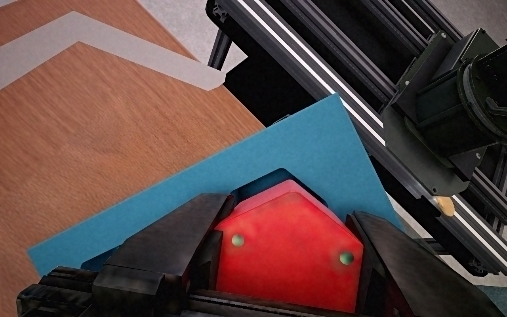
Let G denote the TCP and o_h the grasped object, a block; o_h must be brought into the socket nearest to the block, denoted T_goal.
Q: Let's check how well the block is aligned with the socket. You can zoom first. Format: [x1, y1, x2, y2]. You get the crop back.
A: [170, 67, 420, 317]
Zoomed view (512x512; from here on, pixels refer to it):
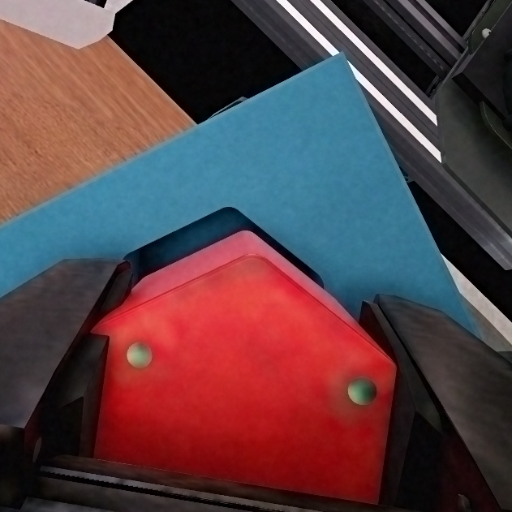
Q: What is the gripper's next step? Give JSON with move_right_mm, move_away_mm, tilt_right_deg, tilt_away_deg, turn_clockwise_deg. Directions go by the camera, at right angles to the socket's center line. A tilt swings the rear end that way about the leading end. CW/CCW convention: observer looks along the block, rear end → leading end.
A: {"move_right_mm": -3.3, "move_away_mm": -2.3, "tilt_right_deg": 0, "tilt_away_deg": 6, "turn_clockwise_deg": 0}
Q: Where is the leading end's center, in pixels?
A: (235, 346)
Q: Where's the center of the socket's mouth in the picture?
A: (218, 323)
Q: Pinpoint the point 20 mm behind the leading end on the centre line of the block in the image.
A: (235, 383)
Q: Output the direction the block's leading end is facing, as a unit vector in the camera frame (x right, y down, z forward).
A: [0.11, 0.00, 0.99]
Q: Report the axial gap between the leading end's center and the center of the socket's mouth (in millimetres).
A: 6.1
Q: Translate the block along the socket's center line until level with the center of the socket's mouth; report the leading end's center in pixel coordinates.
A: (235, 335)
